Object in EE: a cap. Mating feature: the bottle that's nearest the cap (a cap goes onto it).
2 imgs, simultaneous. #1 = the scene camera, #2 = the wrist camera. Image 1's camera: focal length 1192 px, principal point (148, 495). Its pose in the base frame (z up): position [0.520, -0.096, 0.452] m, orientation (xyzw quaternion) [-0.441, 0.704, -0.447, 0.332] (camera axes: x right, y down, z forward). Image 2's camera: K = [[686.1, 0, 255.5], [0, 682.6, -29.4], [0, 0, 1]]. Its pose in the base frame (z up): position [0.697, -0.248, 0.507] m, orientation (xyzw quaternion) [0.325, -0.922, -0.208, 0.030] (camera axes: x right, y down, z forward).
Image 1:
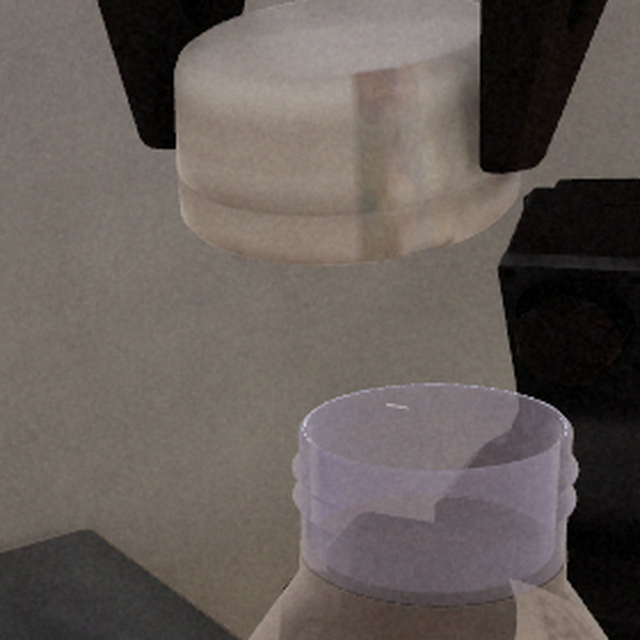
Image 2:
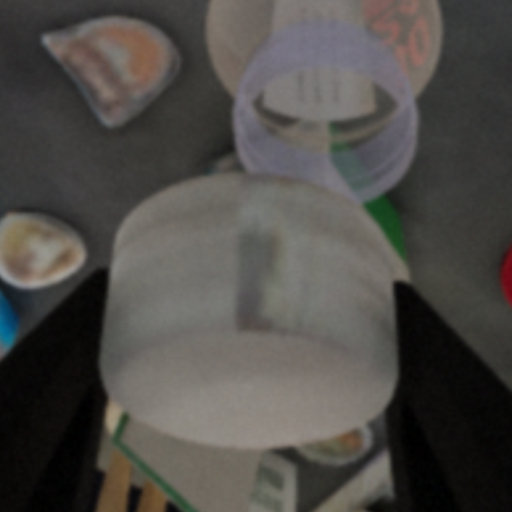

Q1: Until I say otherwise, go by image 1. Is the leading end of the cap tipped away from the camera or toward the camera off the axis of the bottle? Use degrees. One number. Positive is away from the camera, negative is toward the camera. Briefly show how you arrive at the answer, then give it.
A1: If it were straight, the cap would be seen about 81° from end-on
It's seen about 68° from end-on
Its back end leans 81 - 68 = 13° toward the camera, so its leading end points away from the camera
So: +13
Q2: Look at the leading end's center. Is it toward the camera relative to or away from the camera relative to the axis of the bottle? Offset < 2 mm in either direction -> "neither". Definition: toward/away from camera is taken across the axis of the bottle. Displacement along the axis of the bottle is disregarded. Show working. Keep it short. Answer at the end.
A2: Image 1: leading end at (346, 199), bottle at (432, 423)
Image 2: leading end at (252, 252), bottle at (324, 141)
Let g be the gap along the axis, d the offset away from image 1's camera, and s the offset to the right in image 1
s ≈ -10.9 mm
In image 1 it looks 28.0 mm out along the axis: 0.94 g + 0.33 d + 0.01 s = 28.0
In image 2 it looks 17.0 mm out along the axis: 0.61 g - 0.76 d - 0.21 s = 17.0
Solving: g = 28.6 mm, d = 3.6 mm
So: away
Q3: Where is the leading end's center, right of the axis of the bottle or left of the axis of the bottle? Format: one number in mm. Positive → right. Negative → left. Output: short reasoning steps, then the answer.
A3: Leading end at (346, 199), bottle at (432, 423)
Gap along the axis ≈ 28.6 mm
Pushed straight on, it lands at (348, 414)
Its miss has a component of 83.6 px left
Scale that way ≈ 7.67 px/mm
Offset = 83.6 / 7.67 = 10.9 mm
So: -10.9
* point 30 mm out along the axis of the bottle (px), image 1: (436, 188)
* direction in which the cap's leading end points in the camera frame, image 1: [0.13, 0.82, 0.56]
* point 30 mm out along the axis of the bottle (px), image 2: (326, 264)
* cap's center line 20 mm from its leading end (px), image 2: (247, 392)
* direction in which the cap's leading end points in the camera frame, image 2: [0.02, -0.59, 0.81]
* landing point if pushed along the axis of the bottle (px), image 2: (264, 137)
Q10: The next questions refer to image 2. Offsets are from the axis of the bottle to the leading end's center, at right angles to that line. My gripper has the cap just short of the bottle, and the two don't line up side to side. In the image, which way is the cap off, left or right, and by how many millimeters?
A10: Left, 11.5 mm
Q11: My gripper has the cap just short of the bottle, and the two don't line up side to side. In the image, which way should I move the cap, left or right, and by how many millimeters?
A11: Right, 11.5 mm
